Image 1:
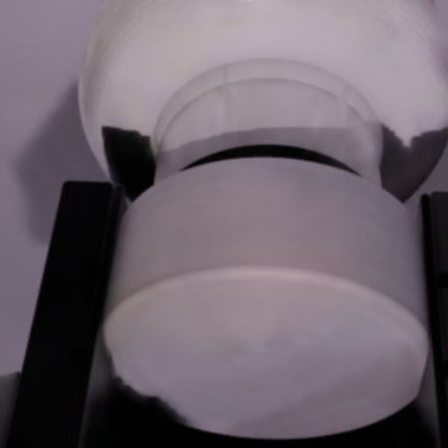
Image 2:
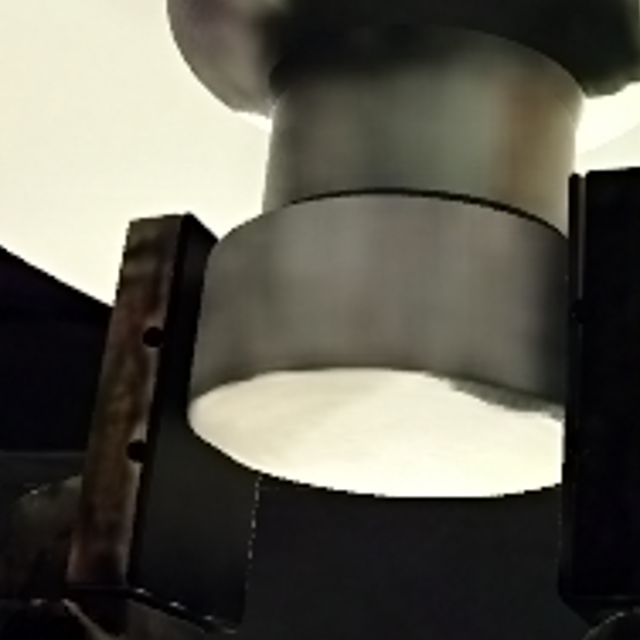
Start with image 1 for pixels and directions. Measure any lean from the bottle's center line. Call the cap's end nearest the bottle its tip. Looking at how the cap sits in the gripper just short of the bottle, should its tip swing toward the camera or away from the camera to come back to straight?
Its tip should swing 6° away from the camera.

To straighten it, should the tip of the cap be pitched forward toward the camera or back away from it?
The tip should be pitched back away from the camera.

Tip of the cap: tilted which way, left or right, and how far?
2° to the right
